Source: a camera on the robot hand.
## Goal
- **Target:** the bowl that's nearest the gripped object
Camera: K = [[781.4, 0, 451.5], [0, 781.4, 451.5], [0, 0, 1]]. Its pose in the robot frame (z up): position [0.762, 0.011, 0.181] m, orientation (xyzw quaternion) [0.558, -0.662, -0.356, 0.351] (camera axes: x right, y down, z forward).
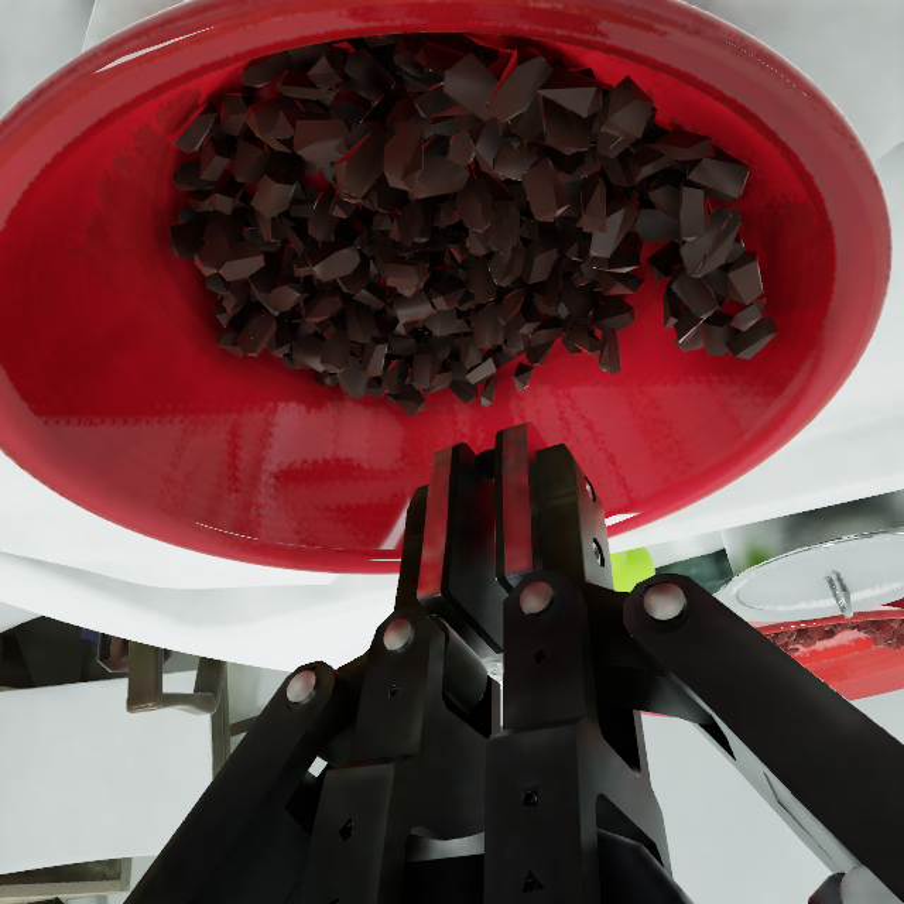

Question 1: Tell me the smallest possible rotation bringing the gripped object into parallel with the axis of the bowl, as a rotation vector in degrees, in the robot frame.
[0, 0, 0]
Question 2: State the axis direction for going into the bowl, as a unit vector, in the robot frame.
[0.00, 0.00, -1.00]
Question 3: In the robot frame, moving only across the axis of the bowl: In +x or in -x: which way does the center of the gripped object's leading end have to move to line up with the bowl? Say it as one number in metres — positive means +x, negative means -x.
+0.011
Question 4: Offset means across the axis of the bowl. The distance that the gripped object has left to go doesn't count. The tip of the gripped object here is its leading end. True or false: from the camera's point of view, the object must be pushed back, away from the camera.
False
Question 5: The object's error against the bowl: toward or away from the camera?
Away
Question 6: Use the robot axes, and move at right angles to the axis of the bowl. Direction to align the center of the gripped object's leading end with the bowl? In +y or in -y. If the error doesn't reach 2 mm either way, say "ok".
+y
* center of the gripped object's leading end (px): (498, 455)
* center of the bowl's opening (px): (436, 411)
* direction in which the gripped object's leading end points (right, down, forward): [-0.07, -0.86, 0.51]
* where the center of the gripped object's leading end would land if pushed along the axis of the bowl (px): (495, 434)
